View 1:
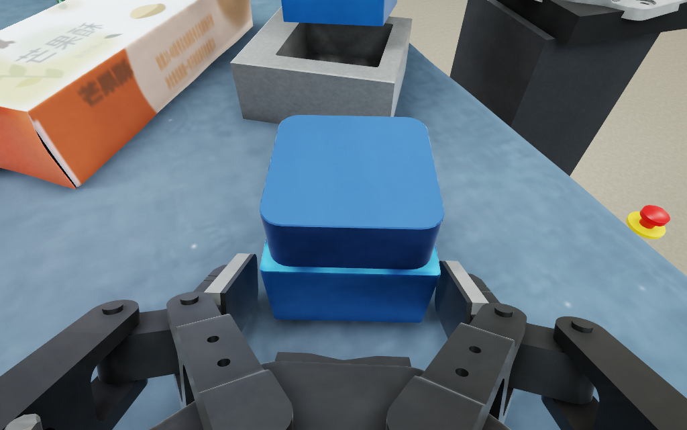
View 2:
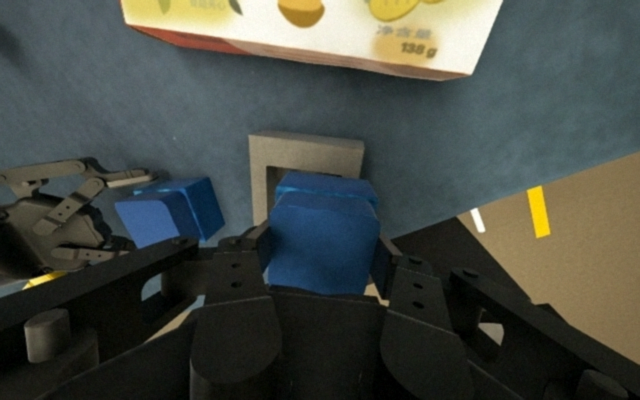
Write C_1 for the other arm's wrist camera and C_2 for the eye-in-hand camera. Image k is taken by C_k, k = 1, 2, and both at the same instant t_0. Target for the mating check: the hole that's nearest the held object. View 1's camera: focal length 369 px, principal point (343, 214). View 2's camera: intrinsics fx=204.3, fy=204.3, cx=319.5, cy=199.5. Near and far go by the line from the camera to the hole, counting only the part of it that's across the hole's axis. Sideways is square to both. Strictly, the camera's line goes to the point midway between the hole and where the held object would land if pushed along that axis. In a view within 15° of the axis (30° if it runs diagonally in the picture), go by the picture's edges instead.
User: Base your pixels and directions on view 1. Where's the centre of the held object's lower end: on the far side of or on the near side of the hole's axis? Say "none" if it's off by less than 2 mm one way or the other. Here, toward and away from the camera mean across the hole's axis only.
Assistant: far side

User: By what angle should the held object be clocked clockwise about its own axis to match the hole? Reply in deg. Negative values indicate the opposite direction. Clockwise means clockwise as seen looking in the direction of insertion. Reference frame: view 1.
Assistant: -1

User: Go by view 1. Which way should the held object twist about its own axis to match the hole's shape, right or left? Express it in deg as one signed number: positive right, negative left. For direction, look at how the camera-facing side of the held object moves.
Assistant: 1

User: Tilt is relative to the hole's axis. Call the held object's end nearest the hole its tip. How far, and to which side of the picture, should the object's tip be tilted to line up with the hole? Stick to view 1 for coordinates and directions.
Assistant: 2° to the left

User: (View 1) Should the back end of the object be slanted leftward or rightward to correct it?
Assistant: It should be slanted rightward.

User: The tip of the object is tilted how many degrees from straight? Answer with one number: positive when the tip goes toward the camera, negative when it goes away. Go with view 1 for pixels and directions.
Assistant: +7°

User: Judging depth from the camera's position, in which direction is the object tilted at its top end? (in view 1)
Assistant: Away from the camera's position

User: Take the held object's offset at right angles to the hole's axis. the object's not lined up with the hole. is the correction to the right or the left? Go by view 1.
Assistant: to the left
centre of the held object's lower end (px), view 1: (343, 11)
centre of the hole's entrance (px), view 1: (337, 38)
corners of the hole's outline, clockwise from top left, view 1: (305, 15), (393, 24), (378, 67), (274, 55)
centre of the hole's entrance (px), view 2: (301, 205)
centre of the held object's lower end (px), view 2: (323, 212)
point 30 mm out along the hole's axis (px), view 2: (291, 222)
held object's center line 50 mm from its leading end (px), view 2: (321, 247)
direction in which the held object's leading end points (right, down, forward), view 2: [0.04, -0.37, 0.93]
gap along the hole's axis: 0.91 cm
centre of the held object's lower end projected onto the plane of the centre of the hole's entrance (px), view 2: (324, 207)
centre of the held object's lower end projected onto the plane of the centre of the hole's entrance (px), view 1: (343, 25)
